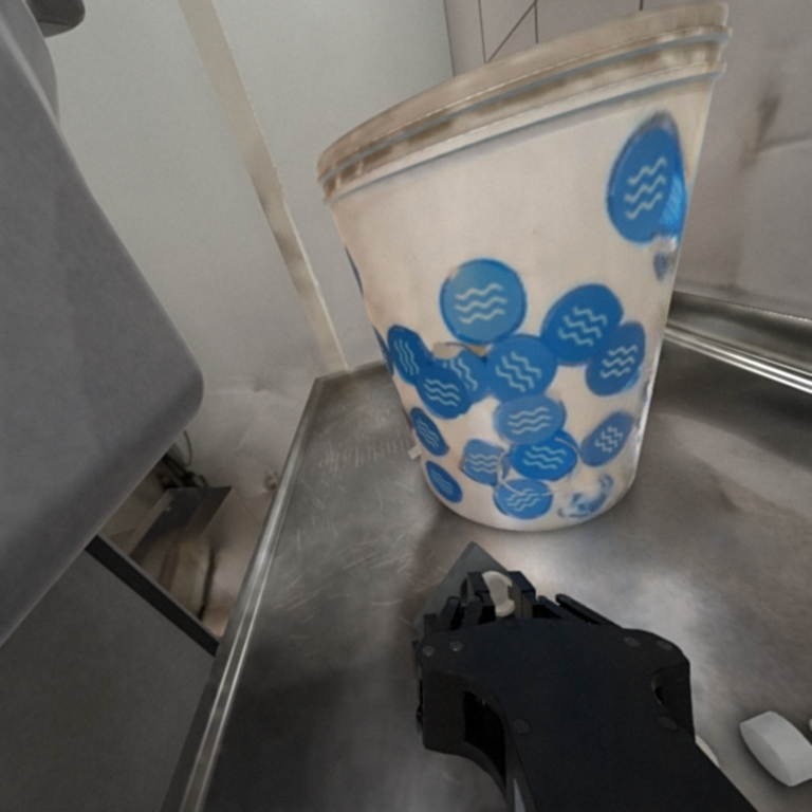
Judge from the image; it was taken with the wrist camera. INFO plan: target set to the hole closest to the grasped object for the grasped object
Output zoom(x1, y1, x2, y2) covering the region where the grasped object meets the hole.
zoom(430, 510, 540, 620)
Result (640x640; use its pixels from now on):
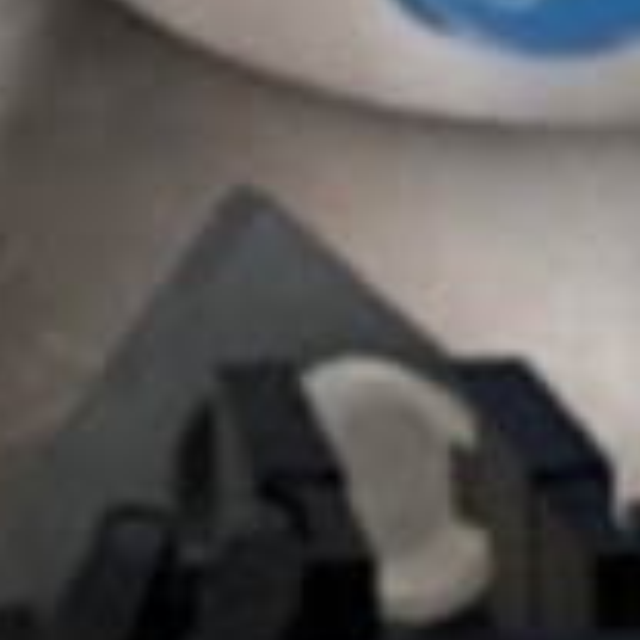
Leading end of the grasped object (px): (363, 467)
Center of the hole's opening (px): (267, 485)
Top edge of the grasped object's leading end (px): (354, 357)
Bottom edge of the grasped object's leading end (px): (372, 582)
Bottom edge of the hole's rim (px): (274, 596)
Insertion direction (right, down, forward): [-0.01, 0.33, 0.95]
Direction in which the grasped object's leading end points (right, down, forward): [0.01, 0.35, 0.94]
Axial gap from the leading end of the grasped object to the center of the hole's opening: 14.2 mm
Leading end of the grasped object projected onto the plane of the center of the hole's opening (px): (327, 438)
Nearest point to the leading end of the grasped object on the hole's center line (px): (299, 518)
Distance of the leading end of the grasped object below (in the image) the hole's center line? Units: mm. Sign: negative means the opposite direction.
-4.2
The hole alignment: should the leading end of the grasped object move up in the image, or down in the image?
Down
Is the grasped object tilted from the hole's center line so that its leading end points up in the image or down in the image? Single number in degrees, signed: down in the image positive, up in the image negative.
1.3
